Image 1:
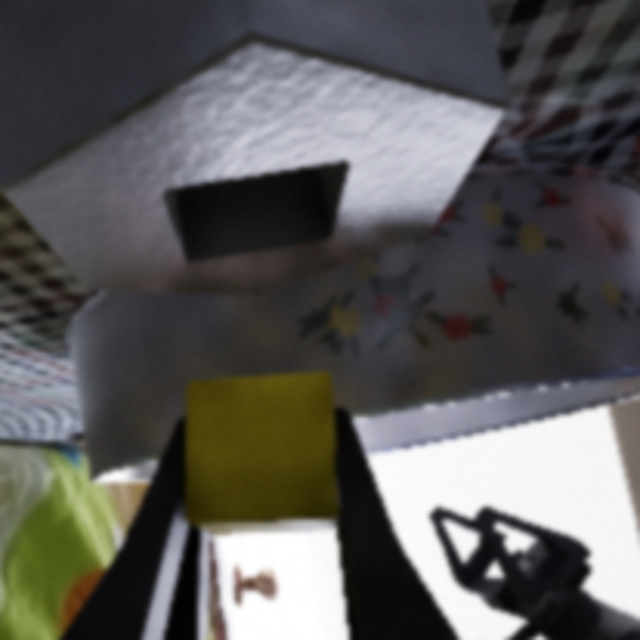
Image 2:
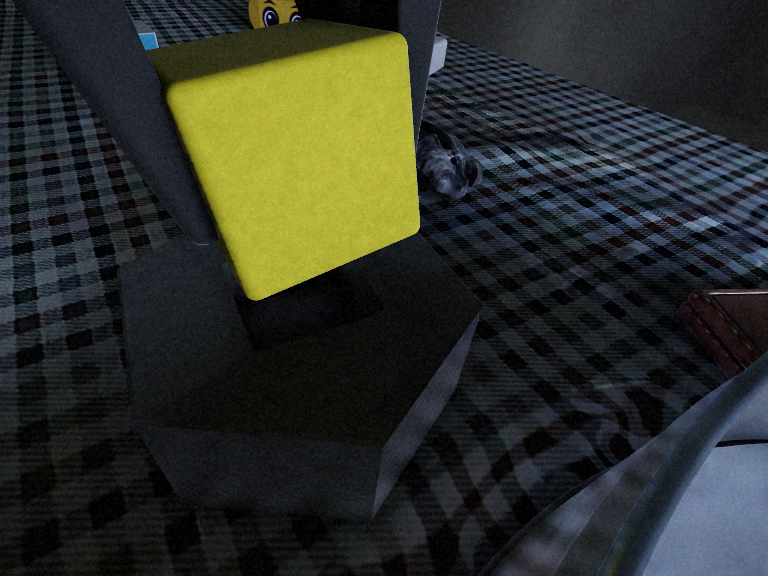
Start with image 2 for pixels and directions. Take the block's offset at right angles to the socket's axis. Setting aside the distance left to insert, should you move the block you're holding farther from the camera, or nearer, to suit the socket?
Farther
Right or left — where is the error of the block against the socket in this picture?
Right
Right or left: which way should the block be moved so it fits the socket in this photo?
left
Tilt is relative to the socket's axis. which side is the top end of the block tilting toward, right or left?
left
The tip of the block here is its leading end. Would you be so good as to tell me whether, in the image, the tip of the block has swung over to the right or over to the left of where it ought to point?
It has swung 9° over to the right.
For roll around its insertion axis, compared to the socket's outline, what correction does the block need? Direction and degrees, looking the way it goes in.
Clockwise 5°
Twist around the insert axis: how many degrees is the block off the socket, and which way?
5°, counterclockwise
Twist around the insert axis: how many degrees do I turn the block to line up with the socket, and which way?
5°, clockwise
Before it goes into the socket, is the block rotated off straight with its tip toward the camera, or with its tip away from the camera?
It's rotated with its tip toward the camera.
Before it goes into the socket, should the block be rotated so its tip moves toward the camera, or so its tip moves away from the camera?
It should be rotated so its tip moves away from the camera.
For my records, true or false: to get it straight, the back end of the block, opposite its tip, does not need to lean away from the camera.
True
